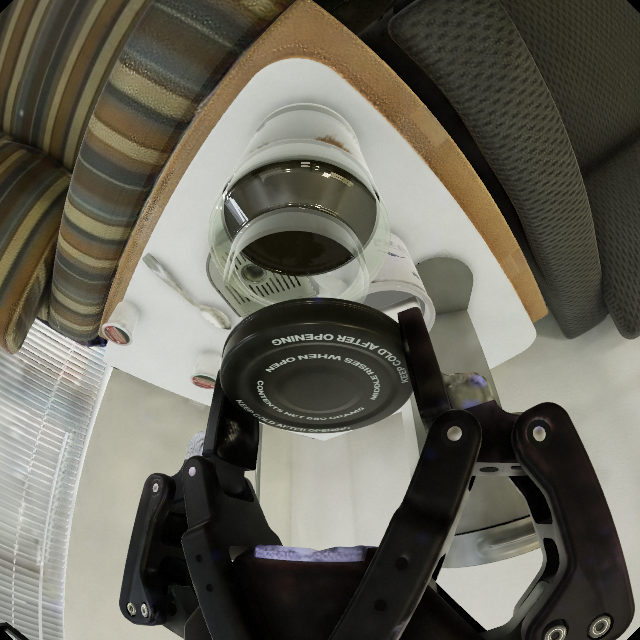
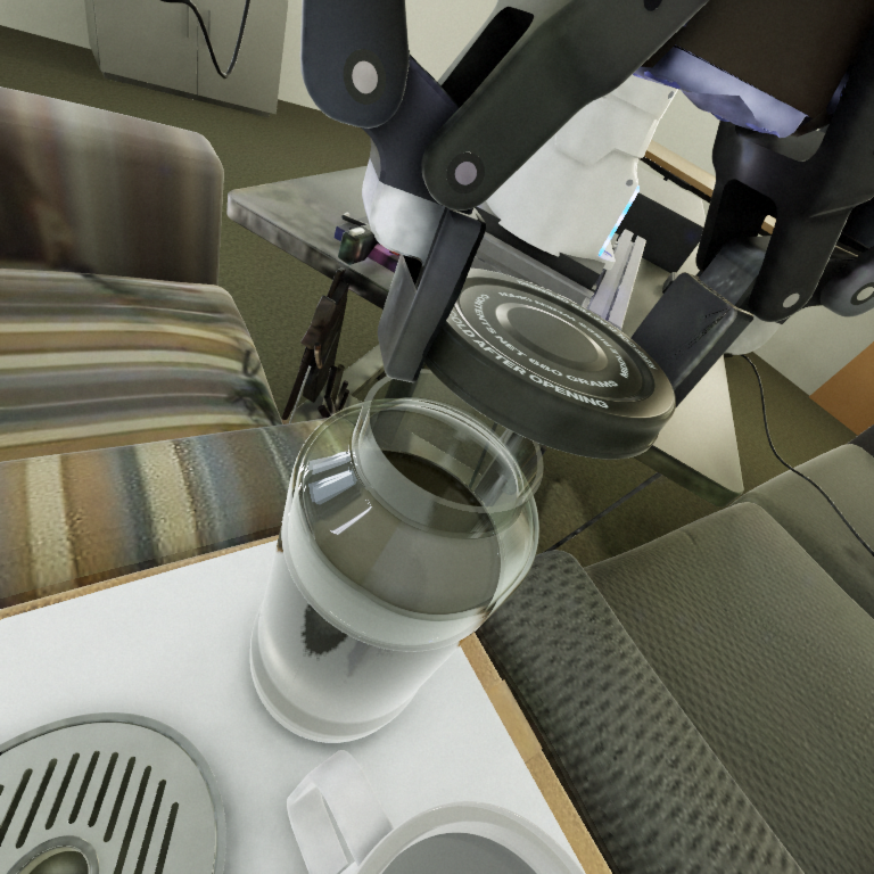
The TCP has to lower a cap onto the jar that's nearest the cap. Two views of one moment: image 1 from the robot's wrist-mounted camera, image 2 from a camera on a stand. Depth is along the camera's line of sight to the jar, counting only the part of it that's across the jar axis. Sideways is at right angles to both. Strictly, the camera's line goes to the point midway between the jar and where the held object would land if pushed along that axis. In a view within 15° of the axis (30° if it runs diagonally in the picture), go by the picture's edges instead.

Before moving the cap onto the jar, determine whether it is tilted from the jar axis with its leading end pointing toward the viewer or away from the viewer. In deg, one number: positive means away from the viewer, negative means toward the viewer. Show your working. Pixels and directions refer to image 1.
If it were straight, the cap would be seen about 59° from end-on
It's seen about 54° from end-on
Its back end leans 59 - 54 = 5° toward the viewer, so its leading end points away from the viewer
Final answer: 5

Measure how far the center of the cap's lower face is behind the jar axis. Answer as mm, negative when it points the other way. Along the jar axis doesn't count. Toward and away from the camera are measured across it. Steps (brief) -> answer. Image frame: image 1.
Image 1: leading end at (318, 370), jar at (296, 288)
Image 2: leading end at (534, 366), jar at (457, 432)
Let g be the gap along the axis, d the offset away from image 1's camera, and s the offset to the right in image 1
s ≈ 8.8 mm
In image 1 it looks 28.0 mm out along the axis: 0.69 g + 0.72 d - 0.04 s = 28.0
In image 2 it looks 24.2 mm out along the axis: 0.78 g - 0.63 d + 0.03 s = 24.2
Solving: g = 35.2 mm, d = 5.6 mm
Final answer: 5.6

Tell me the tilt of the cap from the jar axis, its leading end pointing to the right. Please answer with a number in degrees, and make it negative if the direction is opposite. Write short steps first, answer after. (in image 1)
Leading end at (318, 370)
10 mm back along its center line: (318, 394)
If it were straight, that would be at (319, 395)
The difference has a component of 0.8 px to the left
At about 3.02 px/mm, that's 0.8 / 3.02 = 0.3 mm
Its back end leans asin(0.3 / 10) = 2° that way, so its leading end points to the right
Final answer: 2

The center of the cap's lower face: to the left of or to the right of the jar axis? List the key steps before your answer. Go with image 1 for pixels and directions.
Leading end at (318, 370), jar at (296, 288)
Gap along the axis ≈ 35.3 mm
Pushed straight on, it lands at (317, 298)
Its miss has a component of 21.1 px to the right
Scale that way ≈ 2.4 px/mm
Offset = 21.1 / 2.4 = 8.8 mm
Final answer: right

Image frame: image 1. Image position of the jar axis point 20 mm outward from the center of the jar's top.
(294, 326)

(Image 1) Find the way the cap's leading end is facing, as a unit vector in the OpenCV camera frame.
[0.00, -0.70, 0.71]

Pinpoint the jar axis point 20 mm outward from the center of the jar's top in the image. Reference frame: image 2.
(483, 384)

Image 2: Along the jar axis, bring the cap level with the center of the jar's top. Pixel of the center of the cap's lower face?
(478, 456)
